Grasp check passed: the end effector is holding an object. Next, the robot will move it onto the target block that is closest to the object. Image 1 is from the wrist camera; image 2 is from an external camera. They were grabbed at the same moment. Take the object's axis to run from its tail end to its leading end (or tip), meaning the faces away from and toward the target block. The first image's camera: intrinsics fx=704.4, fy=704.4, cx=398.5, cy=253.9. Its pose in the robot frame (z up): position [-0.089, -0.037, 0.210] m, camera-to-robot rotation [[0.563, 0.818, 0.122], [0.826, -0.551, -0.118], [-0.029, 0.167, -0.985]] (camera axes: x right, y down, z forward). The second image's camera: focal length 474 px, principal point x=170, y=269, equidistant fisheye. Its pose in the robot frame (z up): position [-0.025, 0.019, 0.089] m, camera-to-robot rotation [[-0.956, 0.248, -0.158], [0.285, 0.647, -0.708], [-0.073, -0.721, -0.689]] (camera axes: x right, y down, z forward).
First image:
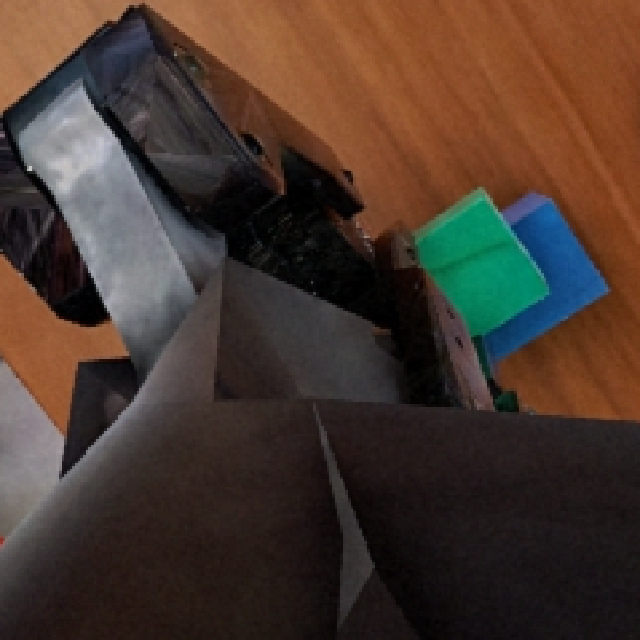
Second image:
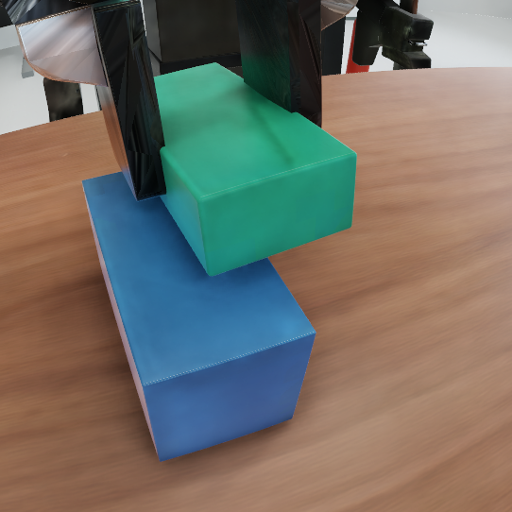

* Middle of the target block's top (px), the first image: x=483, y=307
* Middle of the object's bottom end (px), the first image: x=413, y=296
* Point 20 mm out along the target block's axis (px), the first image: x=491, y=328
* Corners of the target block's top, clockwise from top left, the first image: x=358, y=324, x=551, y=197, x=612, y=291, x=420, y=412
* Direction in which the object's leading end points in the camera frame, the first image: [0.05, -0.27, 0.96]
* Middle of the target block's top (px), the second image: x=176, y=240
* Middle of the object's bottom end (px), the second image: x=217, y=174
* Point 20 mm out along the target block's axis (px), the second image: x=168, y=149
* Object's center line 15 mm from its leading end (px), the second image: x=209, y=109
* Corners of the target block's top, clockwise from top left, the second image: x=80, y=179, x=197, y=153, x=320, y=332, x=140, y=388
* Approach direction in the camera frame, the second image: [0.07, 0.72, 0.69]
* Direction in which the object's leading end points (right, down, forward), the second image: [0.16, 0.75, 0.65]
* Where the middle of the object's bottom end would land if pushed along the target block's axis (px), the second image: x=217, y=190
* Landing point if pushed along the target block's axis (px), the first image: x=413, y=292
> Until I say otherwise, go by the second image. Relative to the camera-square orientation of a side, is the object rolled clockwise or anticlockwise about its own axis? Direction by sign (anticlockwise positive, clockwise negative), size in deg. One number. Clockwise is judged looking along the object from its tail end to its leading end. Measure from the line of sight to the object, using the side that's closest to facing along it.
19
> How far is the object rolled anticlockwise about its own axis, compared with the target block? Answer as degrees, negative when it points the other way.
1
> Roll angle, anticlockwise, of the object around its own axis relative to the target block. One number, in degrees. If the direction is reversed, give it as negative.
1
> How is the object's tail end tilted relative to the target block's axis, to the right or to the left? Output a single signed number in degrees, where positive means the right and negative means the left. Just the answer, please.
-5
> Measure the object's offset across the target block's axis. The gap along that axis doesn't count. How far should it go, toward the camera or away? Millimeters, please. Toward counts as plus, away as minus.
+16 mm
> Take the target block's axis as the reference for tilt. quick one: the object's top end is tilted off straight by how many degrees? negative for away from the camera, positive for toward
-3°
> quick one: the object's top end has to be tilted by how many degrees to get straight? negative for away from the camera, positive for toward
+3°
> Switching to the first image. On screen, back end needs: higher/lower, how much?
Higher, 6°
